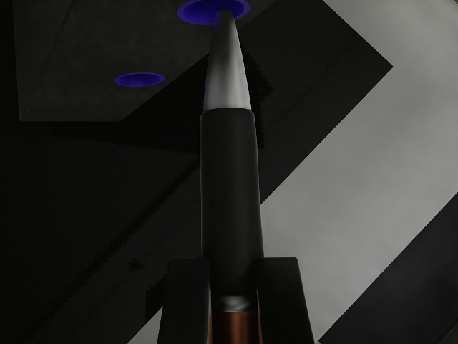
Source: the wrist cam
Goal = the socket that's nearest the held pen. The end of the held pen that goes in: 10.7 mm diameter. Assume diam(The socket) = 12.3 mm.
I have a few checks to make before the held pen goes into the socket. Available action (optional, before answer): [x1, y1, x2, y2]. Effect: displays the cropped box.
[110, 0, 340, 230]
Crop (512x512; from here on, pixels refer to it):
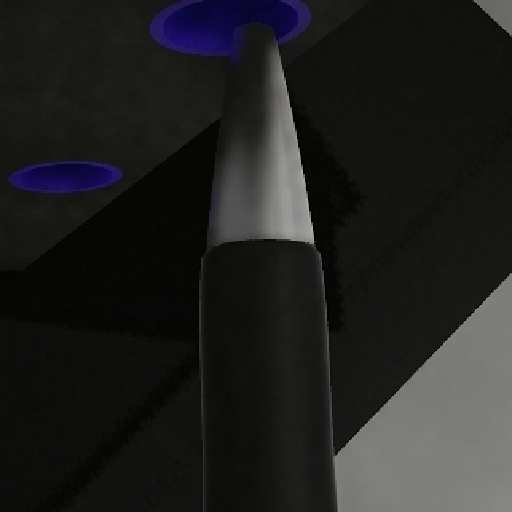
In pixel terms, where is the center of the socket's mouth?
[230, 24]
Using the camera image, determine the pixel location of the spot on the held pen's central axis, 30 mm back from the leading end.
[265, 382]
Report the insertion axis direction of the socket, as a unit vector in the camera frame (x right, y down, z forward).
[-0.09, -0.99, 0.08]
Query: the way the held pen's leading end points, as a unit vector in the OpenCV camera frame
[-0.03, -1.00, 0.08]
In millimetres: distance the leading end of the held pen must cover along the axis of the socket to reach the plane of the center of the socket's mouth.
3 mm
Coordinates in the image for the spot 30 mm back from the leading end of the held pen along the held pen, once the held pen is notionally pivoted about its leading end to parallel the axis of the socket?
[287, 380]
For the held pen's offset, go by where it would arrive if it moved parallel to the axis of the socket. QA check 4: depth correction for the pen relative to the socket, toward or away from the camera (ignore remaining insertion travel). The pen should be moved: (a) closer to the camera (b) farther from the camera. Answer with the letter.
b
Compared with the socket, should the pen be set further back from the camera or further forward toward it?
Further back
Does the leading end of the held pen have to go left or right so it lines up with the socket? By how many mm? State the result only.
left, 2 mm
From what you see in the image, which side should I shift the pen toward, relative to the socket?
The left
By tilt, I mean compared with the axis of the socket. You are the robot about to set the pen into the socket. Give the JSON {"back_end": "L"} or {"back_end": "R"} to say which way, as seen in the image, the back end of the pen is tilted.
{"back_end": "L"}
